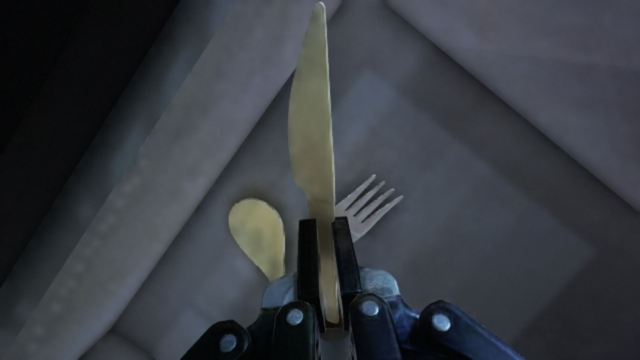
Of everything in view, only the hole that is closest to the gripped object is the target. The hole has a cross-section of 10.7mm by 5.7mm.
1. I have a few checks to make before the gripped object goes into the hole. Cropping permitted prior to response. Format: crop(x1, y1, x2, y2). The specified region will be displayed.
crop(280, 260, 380, 360)
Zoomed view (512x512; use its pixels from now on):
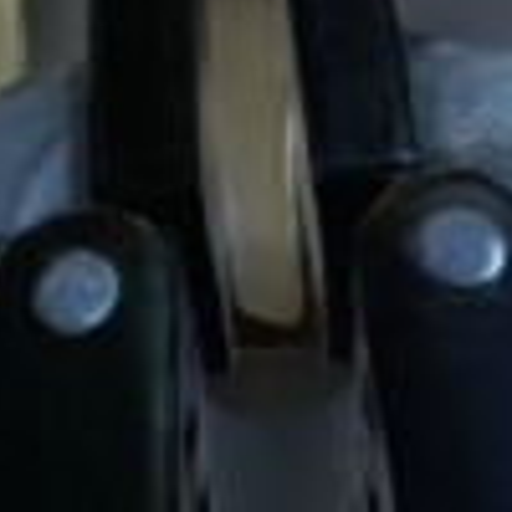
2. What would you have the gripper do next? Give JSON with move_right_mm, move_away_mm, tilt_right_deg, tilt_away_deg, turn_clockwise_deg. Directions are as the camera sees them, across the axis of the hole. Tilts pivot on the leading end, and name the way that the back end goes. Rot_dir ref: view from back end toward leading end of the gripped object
{"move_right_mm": -0.1, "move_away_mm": -0.1, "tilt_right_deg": 1, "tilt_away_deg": 1, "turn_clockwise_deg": -19}
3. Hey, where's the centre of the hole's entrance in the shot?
(268, 321)
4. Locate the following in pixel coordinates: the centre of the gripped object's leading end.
(269, 310)
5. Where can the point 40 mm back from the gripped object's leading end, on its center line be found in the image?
(246, 70)
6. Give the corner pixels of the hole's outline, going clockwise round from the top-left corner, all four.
(217, 297), (317, 295), (320, 346), (218, 349)
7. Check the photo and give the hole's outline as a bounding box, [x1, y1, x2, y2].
[217, 295, 320, 349]
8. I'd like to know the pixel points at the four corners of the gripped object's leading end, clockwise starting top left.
(241, 290), (304, 308), (297, 330), (234, 311)
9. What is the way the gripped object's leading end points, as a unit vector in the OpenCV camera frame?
[0.07, 0.81, 0.59]
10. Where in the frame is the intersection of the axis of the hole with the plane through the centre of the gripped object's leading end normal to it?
(268, 310)
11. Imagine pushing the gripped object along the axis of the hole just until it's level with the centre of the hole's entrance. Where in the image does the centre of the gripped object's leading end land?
(269, 321)
